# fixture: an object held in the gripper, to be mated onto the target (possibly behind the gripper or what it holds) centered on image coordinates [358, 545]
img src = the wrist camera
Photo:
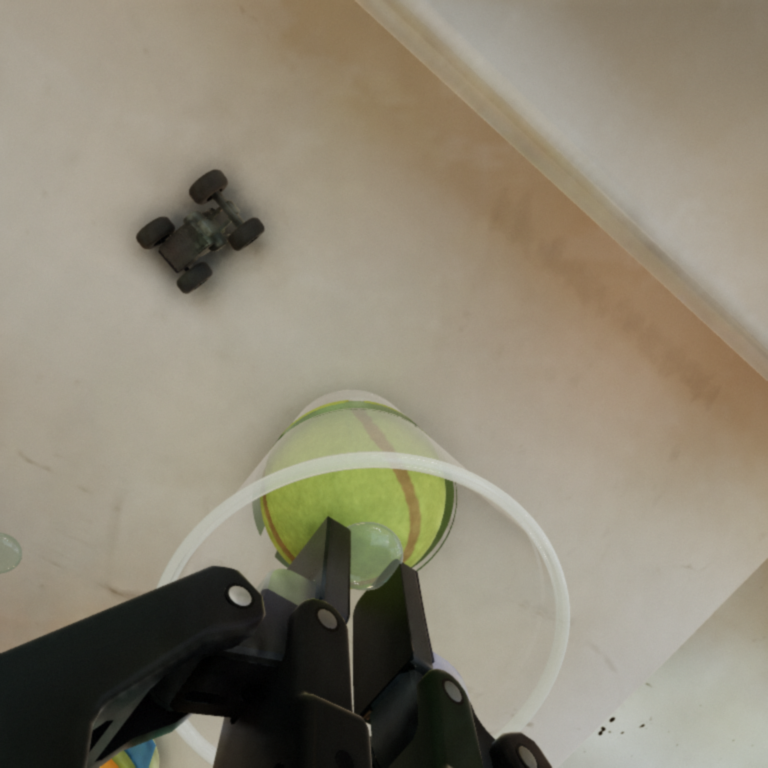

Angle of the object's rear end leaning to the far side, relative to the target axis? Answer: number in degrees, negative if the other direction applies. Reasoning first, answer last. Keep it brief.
Leading end at [365, 550]
10 mm back along its center line: [366, 571]
If it were straight, that would be at [368, 572]
The difference has a component of 1.1 px to the near side
At about 3.16 px/mm, that's 1.1 / 3.16 = 0.3 mm
Its rear end leans asin(0.3 / 10) = 2° that way, so its leading end points to the far side
Final answer: -2
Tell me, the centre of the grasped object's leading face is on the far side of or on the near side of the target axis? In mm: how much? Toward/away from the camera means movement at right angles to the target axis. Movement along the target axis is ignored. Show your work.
Leading end at [365, 550], target at [358, 545]
Gap along the axis ≈ 5.9 mm
Pushed straight on, it lands at [364, 538]
Its miss has a component of 6.0 px to the near side
Scale that way ≈ 2.91 px/mm
Offset = 6.0 / 2.91 = 2.1 mm
Final answer: Near side, 2.1 mm
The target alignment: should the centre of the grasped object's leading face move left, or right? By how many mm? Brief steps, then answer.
Leading end at [365, 550], target at [358, 545]
Gap along the axis ≈ 5.9 mm
Pushed straight on, it lands at [364, 538]
Its miss has a component of 6.5 px right
Scale that way ≈ 3.39 px/mm
Offset = 6.5 / 3.39 = 1.9 mm
Final answer: Left, 1.9 mm
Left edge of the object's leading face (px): [330, 553]
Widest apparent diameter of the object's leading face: 70 px
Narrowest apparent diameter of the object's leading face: 61 px
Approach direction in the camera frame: [-0.10, -0.30, 0.95]
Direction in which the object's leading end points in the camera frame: [-0.06, -0.27, 0.96]
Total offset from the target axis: 2.8 mm
